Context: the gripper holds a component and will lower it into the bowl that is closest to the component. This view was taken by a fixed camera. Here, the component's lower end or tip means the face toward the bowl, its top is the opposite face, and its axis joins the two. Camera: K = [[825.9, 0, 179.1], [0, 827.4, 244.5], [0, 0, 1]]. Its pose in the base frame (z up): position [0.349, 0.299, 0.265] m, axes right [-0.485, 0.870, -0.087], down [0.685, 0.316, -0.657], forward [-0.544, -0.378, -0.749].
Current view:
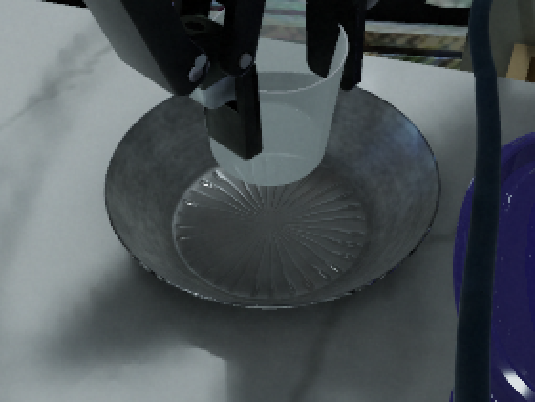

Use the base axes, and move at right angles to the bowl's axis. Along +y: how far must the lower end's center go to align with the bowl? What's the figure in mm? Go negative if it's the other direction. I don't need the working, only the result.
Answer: -3.6
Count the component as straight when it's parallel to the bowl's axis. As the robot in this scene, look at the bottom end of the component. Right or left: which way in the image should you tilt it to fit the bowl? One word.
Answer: right
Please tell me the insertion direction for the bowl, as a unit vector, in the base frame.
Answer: [0.00, 0.00, -1.00]
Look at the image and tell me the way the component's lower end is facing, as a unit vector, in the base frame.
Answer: [-0.06, -0.10, -0.99]
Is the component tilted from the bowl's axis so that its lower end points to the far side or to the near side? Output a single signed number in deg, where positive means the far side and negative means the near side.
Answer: 6
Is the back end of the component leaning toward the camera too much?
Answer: Yes
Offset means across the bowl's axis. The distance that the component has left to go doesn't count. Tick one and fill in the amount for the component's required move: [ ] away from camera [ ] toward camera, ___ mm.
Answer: Away from camera, 9.2 mm
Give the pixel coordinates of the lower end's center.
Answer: (267, 142)
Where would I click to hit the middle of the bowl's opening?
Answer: (268, 173)
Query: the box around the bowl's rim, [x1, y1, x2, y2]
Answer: [107, 72, 437, 302]
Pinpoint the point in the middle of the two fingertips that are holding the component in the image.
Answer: (283, 114)
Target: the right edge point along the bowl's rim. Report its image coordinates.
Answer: (436, 170)
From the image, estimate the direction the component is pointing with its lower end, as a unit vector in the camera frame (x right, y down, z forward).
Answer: [0.03, 0.58, 0.82]
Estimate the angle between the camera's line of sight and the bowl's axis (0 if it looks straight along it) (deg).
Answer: 46
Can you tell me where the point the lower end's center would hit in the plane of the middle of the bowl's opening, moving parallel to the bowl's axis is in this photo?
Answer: (267, 189)
